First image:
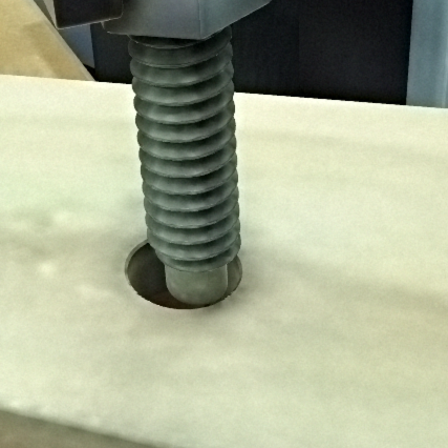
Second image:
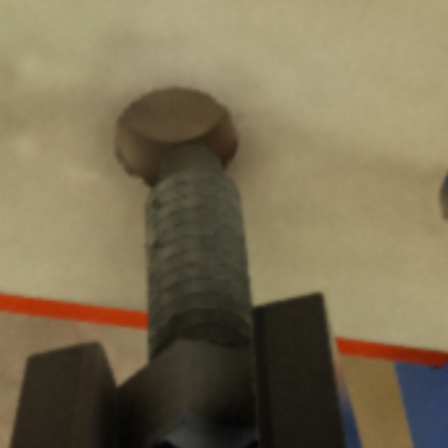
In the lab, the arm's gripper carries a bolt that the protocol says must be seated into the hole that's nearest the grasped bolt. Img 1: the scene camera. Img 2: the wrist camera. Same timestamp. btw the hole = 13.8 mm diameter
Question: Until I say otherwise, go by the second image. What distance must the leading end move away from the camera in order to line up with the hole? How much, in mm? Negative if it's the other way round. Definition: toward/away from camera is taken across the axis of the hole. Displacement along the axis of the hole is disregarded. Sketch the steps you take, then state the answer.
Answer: The second image: leading end at [191, 167], hole at [176, 140]
The first image: leading end at [196, 286], hole at [182, 268]
Let g be the gap along the axis, d the offset away from the second image's camera, and s the offset to the right in the second image
s ≈ 1.5 mm
In the second image it looks 3.3 mm out along the axis: 0.56 g + 0.83 d - 0.01 s = 3.3
In the first image it looks -2.2 mm out along the axis: 0.74 g - 0.67 d + 0.02 s = -2.2
Solving: g = 0.4 mm, d = 3.7 mm
So: -3.7

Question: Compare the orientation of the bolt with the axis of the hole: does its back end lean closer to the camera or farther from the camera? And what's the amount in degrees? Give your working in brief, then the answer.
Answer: If it were straight, the bolt would be seen about 35° from end-on
It's seen about 35° from end-on
Its back end leans 35 - 35 = 0°
So: 0 deg

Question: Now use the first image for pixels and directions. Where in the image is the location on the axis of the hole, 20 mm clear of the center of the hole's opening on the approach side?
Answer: [174, 142]

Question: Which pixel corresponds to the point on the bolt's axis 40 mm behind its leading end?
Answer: [176, 6]

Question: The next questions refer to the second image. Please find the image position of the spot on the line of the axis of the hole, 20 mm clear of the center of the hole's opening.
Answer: [183, 245]

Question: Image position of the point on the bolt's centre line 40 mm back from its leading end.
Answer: [206, 403]

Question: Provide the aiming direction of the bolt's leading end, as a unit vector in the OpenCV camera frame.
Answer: [-0.09, -0.59, 0.80]

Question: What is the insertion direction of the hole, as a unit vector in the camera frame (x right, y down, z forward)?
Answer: [-0.10, -0.60, 0.79]

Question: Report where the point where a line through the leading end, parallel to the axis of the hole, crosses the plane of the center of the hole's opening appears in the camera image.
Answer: [190, 165]

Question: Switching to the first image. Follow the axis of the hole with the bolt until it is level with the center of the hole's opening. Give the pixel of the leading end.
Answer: [197, 288]

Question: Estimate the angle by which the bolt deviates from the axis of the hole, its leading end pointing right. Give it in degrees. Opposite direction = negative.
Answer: 1
